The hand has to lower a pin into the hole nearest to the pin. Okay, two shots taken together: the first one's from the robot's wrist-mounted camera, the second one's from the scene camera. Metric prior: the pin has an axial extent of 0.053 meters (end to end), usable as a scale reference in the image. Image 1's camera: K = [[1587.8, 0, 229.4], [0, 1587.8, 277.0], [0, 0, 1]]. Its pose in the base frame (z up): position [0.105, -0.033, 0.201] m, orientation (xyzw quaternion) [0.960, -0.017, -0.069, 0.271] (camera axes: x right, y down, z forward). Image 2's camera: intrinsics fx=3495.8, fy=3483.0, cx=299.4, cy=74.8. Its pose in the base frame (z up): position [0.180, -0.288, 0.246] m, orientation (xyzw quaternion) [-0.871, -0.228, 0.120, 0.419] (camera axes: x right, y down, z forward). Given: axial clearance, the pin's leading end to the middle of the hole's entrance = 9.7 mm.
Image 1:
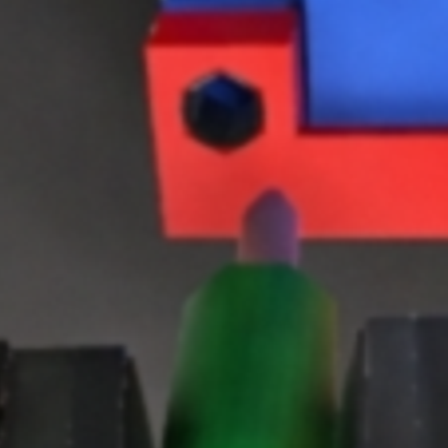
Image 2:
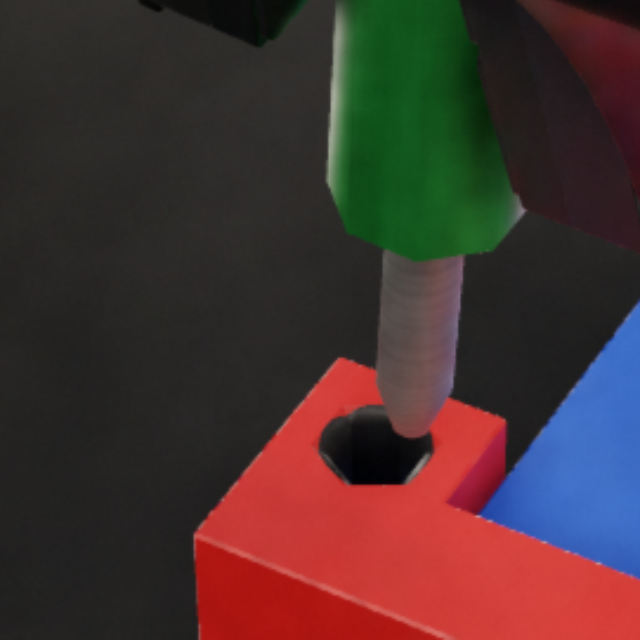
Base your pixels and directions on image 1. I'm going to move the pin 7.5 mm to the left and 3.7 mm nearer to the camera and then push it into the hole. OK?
No. Swing the pin's back end 3 degrees to the left, pivoting on its leading end. Then make that move, and push it straight in.
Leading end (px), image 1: (272, 198)
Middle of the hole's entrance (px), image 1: (222, 111)
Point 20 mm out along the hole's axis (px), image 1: (197, 198)
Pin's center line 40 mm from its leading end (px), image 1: (253, 426)
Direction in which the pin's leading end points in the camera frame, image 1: [0.06, -0.53, 0.85]
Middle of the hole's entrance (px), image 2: (377, 444)
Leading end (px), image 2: (410, 426)
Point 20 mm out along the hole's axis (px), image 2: (375, 261)
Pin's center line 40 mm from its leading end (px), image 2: (440, 34)
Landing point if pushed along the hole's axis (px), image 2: (410, 513)
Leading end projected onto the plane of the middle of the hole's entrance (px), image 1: (281, 157)
